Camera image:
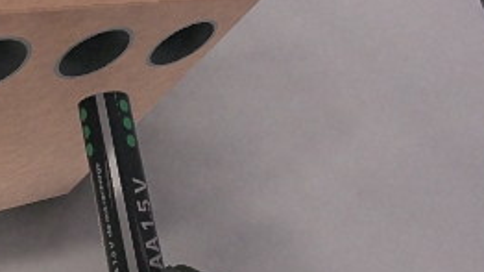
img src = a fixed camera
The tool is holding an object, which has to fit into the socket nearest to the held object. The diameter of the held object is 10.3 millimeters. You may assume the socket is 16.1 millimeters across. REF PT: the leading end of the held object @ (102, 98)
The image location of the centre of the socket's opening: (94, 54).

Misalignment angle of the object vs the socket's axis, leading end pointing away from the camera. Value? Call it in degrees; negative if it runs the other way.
-3
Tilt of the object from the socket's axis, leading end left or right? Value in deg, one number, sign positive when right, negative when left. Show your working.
Leading end at (102, 98)
30 mm back along its center line: (133, 252)
If it were straight, that would be at (174, 237)
The difference has a component of 43.9 px left
At about 5.5 px/mm, that's 43.9 / 5.5 = 8.0 mm
Its back end leans asin(8.0 / 30) = 15° that way, so its leading end points right
So: +15
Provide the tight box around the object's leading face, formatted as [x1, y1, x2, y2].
[77, 89, 128, 107]
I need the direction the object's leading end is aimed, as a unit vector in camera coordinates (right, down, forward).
[-0.17, -0.93, 0.32]
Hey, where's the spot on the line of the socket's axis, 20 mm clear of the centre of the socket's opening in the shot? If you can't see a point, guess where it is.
(138, 137)
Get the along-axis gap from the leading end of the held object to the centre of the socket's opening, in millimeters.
10.0 mm
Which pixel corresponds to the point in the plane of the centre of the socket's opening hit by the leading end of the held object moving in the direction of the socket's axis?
(81, 57)
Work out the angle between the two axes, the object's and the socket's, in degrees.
16 degrees
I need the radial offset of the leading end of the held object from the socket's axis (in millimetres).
3.1 mm
